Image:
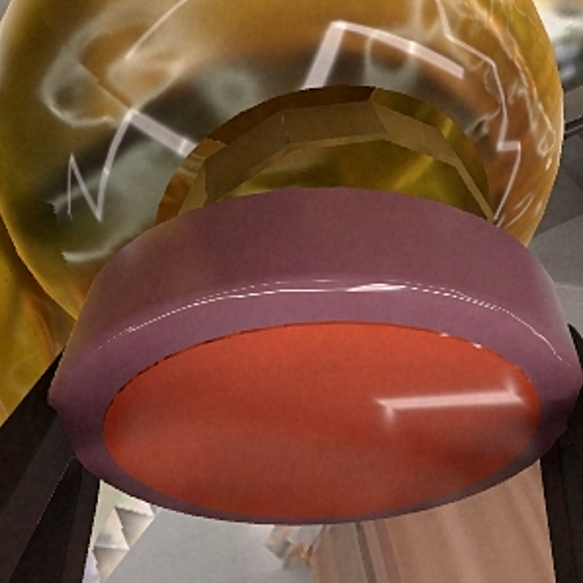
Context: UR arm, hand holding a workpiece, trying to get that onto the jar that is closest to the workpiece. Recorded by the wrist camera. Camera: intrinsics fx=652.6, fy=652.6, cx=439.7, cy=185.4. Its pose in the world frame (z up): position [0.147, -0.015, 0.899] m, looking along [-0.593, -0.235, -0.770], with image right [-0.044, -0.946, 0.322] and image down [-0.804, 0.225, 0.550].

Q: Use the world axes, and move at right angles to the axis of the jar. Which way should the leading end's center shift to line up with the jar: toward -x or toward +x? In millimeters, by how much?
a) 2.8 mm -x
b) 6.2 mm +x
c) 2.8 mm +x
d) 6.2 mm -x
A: d
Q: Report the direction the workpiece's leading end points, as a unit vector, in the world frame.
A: [0.15, -0.23, -0.96]
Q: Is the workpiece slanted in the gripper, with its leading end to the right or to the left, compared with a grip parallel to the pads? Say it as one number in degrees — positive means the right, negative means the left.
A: 0
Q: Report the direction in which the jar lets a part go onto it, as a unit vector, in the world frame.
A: [0.00, 0.00, -1.00]
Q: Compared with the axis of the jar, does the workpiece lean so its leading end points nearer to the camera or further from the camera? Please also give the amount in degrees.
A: Nearer, 8°
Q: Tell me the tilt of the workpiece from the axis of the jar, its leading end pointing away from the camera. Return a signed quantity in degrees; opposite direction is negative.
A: -8
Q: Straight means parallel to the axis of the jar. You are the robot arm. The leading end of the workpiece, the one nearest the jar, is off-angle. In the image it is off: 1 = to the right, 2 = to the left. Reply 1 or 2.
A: 1
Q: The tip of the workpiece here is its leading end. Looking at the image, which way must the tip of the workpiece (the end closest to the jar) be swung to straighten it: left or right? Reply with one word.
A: left
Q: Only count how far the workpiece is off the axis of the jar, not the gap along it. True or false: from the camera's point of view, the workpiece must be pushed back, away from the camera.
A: True
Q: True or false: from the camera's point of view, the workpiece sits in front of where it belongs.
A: True
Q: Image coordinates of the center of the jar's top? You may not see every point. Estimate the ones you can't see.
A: (344, 273)
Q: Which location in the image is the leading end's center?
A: (334, 348)
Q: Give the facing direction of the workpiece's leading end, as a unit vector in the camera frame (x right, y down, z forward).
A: [-0.10, -0.70, 0.70]
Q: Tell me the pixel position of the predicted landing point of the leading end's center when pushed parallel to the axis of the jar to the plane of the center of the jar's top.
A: (310, 257)
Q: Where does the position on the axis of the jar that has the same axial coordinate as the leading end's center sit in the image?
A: (372, 363)
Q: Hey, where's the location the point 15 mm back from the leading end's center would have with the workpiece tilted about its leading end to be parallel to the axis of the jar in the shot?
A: (355, 427)
